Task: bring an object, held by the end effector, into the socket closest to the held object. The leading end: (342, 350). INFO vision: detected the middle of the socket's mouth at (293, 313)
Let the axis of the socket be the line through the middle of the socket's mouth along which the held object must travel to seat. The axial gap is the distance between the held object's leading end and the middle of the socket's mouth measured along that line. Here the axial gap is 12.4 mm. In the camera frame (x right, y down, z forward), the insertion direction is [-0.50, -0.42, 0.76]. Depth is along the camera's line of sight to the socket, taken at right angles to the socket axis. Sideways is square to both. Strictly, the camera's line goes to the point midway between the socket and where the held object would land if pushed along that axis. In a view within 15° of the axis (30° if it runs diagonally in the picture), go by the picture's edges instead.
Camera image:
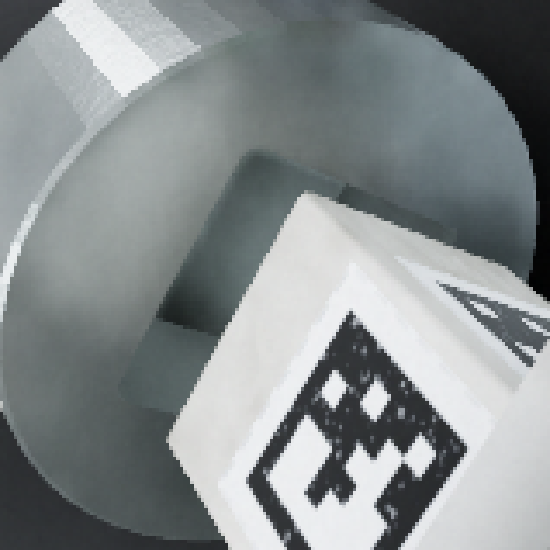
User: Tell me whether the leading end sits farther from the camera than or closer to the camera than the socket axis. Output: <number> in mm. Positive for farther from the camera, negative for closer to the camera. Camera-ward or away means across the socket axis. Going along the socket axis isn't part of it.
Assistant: -3

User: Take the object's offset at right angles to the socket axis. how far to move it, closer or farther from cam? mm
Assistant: farther, 3 mm

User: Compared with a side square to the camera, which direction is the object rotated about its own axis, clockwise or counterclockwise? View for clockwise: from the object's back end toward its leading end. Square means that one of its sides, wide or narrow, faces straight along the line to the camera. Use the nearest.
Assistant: Counterclockwise

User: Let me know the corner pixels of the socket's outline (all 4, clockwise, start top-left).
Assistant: (249, 142), (462, 232), (330, 448), (110, 398)

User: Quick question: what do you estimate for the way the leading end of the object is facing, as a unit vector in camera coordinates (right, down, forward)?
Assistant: [-0.49, -0.42, 0.76]

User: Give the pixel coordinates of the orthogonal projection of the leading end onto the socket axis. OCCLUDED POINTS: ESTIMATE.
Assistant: (343, 371)

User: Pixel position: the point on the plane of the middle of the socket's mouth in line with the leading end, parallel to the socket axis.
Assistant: (292, 292)

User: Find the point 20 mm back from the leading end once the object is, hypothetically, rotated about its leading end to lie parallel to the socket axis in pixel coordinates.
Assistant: (442, 462)
